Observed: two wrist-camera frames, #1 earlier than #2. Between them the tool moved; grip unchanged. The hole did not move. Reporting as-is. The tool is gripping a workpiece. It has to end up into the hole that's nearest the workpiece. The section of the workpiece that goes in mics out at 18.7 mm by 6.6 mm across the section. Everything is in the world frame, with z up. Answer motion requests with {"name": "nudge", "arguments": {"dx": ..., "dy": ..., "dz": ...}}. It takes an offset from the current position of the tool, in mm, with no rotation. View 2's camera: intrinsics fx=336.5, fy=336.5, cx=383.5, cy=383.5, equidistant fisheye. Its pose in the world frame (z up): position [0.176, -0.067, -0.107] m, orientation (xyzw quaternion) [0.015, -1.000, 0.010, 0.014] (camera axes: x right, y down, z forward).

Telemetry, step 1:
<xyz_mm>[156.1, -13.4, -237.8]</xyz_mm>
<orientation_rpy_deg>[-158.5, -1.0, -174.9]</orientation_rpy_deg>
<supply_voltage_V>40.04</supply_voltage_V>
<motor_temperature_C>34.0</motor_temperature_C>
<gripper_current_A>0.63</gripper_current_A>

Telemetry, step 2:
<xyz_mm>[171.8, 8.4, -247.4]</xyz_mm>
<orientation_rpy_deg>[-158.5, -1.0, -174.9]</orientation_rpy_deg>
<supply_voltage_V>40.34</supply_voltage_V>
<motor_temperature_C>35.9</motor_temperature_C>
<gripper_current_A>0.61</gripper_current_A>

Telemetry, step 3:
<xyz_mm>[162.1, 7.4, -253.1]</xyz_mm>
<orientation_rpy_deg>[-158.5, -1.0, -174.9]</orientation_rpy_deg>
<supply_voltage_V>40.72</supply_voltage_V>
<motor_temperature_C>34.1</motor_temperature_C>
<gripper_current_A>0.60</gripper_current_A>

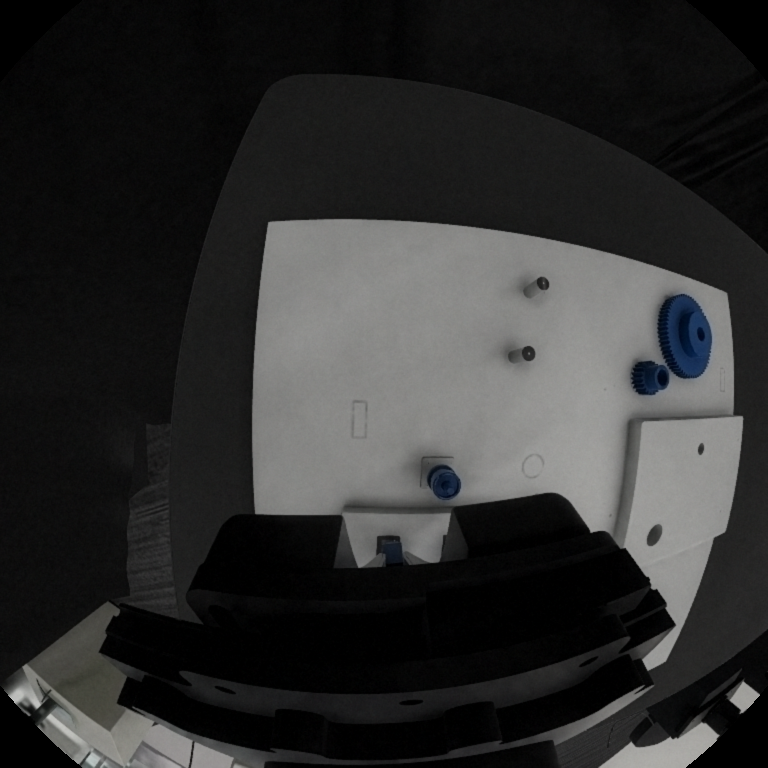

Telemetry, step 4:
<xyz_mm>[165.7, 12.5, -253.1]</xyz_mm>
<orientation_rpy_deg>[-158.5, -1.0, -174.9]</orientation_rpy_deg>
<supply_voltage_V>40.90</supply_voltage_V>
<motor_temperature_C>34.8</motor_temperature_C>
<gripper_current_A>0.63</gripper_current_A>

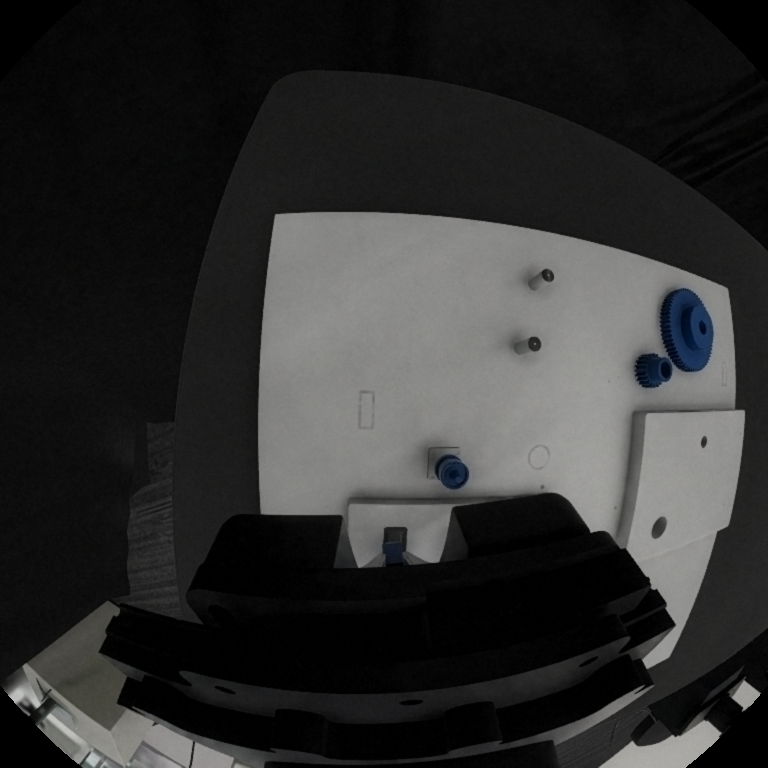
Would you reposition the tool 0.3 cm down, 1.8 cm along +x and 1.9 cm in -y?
{"name": "nudge", "arguments": {"dx": 18.0, "dy": -19.0, "dz": -3.0}}
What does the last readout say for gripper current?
0.63 A
